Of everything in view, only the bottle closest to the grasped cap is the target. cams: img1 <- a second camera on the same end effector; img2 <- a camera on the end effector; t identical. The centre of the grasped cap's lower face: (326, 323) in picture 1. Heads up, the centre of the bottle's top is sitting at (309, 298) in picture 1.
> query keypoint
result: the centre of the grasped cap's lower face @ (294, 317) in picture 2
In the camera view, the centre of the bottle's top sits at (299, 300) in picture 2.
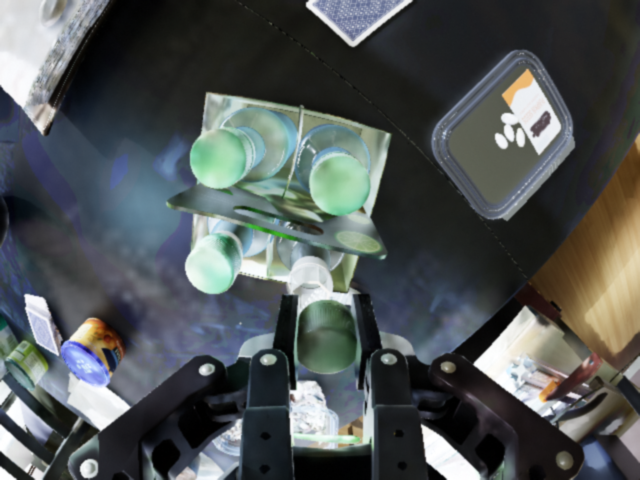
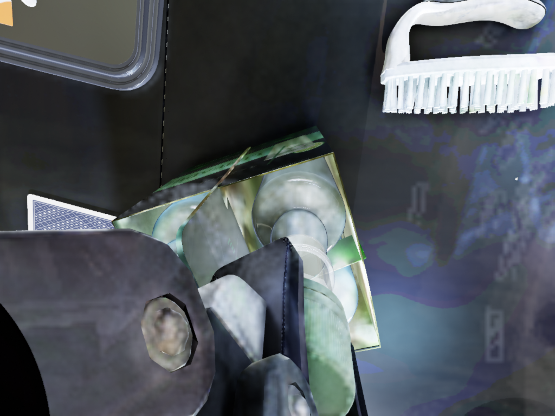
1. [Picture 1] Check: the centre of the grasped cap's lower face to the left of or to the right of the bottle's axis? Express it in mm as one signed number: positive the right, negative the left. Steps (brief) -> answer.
Leading end at (326, 323), bottle at (309, 298)
Gap along the axis ≈ 17.0 mm
Pushed straight on, it lands at (325, 302)
Its miss has a component of 15.8 px to the right
Scale that way ≈ 2.06 px/mm
Offset = 15.8 / 2.06 = 7.7 mm
=> 7.7
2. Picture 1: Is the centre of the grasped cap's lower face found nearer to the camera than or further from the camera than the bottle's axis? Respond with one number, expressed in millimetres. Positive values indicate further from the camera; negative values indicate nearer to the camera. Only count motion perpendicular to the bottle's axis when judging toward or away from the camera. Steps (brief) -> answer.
Picture 1: leading end at (326, 323), bottle at (309, 298)
Picture 2: leading end at (294, 317), bottle at (299, 300)
Let g be the gap along the axis, d the offset away from picture 1's camera, and s the offset to the right in picture 1
s ≈ 7.7 mm
In picture 1 it looks 11.1 mm out along the axis: 0.55 g + 0.83 d - 0.04 s = 11.1
In picture 2 it looks 4.2 mm out along the axis: 0.61 g - 0.37 d - 0.7 s = 4.2
Solving: g = 17.2 mm, d = 2.4 mm
=> 2.4
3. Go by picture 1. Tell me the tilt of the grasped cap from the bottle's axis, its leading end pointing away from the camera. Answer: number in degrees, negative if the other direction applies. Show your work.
If it were straight, the grasped cap would be seen about 38° from end-on
It's seen about 34° from end-on
Its back end leans 38 - 34 = 4° nearer to the camera, so its leading end points further from the camera
=> 4
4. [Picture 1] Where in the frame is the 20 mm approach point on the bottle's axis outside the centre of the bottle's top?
(308, 323)
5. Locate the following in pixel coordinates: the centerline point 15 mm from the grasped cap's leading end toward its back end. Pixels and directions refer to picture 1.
(326, 344)
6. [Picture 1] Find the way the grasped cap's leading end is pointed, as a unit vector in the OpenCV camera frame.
[0.00, -0.32, 0.95]
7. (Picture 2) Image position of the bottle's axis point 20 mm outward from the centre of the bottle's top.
(301, 351)
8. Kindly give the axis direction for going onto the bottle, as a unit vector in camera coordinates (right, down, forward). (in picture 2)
[0.05, -0.36, 0.93]
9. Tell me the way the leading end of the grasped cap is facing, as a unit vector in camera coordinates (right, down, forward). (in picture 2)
[0.11, -0.39, 0.91]
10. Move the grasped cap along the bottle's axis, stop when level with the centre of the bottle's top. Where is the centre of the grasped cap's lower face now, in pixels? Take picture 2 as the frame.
(294, 278)
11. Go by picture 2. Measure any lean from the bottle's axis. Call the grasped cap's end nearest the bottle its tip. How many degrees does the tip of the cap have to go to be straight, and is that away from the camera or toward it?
2°, away from the camera
